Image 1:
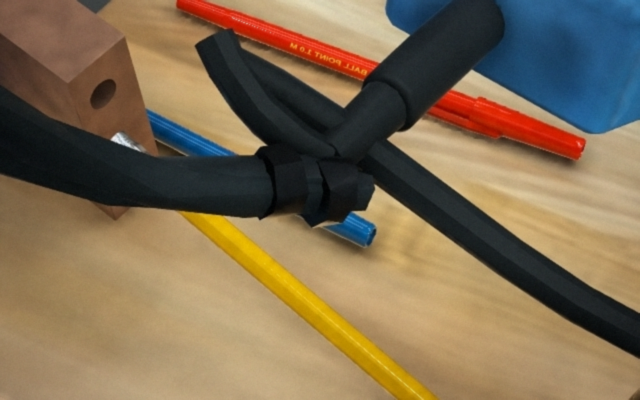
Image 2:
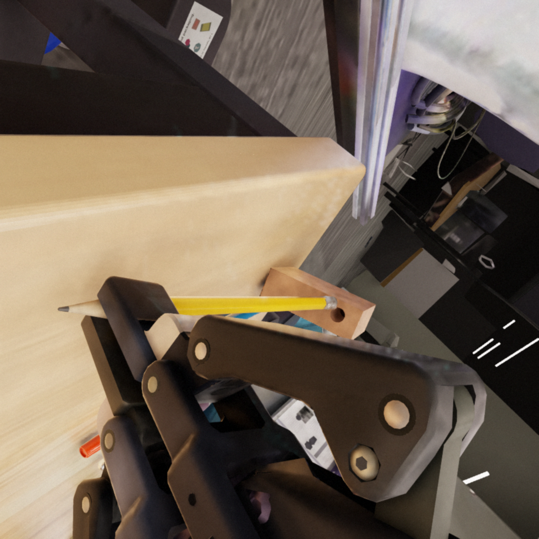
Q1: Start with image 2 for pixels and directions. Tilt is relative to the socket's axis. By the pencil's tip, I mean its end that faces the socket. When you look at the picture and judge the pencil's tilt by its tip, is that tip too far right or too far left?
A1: The tip is too far right.
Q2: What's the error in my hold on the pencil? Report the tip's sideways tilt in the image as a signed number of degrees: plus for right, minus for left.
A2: 11°
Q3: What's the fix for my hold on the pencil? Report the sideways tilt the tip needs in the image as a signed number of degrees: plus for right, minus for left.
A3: -11°
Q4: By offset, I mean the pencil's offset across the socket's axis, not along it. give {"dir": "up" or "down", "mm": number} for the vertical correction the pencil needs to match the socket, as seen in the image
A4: {"dir": "down", "mm": 8.5}
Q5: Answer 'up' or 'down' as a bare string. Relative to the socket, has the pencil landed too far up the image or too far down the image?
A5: up
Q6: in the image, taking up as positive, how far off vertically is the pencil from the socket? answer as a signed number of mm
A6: +8.5 mm
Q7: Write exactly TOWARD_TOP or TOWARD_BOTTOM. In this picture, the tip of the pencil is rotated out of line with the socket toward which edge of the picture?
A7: TOWARD_BOTTOM
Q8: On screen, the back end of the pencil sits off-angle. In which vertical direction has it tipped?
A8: Up
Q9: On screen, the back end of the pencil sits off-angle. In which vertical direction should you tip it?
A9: Down
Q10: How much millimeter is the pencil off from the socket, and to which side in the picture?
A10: 0.9 mm to the left
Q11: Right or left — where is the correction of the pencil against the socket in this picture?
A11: Right
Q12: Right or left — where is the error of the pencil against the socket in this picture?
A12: Left
